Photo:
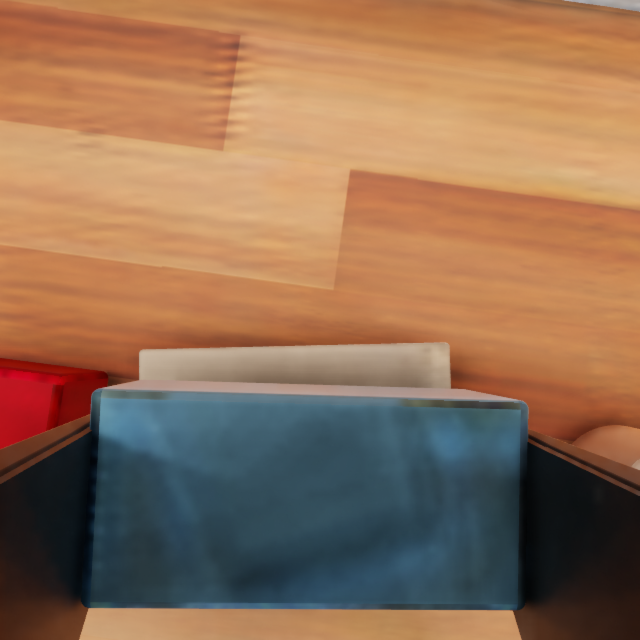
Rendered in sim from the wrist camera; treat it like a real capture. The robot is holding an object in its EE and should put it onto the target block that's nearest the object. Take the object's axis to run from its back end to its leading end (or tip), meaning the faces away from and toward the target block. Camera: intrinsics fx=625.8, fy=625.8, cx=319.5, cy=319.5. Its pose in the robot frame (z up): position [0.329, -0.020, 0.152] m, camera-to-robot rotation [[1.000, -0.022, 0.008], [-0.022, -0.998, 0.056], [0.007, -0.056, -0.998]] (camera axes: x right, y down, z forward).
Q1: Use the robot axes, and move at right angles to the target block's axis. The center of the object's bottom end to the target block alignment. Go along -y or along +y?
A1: +y

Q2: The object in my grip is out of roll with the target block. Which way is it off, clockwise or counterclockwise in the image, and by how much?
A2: Clockwise, by 3°.

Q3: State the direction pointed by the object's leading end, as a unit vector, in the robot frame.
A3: [-0.06, 0.01, -1.00]

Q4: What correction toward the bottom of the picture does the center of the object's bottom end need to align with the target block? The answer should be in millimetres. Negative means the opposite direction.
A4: -6.7

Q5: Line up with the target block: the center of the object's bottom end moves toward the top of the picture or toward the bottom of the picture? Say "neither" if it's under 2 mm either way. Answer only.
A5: up

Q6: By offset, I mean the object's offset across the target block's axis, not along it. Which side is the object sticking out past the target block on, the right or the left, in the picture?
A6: right

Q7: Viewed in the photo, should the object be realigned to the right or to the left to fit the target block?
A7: Left

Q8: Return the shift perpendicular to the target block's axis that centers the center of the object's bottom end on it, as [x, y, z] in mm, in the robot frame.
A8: [-1.4, 6.7, 0.0]

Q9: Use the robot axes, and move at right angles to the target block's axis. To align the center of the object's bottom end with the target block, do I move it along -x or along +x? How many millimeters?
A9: -x, 1.4 mm

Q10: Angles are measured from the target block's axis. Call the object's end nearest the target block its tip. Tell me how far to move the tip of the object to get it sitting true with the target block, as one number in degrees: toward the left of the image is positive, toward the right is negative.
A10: -4°

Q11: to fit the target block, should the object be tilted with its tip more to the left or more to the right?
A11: right
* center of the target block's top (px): (296, 421)
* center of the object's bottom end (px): (303, 463)
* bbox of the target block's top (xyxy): [136, 340, 457, 503]
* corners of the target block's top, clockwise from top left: (136, 347), (452, 340), (457, 495), (137, 503)
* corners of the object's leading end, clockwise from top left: (137, 379), (467, 388), (464, 546), (130, 542)
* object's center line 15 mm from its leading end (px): (307, 480)
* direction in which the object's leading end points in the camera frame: [-0.07, 0.05, 1.00]
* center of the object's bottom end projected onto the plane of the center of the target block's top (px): (303, 456)
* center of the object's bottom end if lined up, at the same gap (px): (294, 426)
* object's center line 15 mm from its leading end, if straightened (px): (301, 480)
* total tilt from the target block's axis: 4 deg
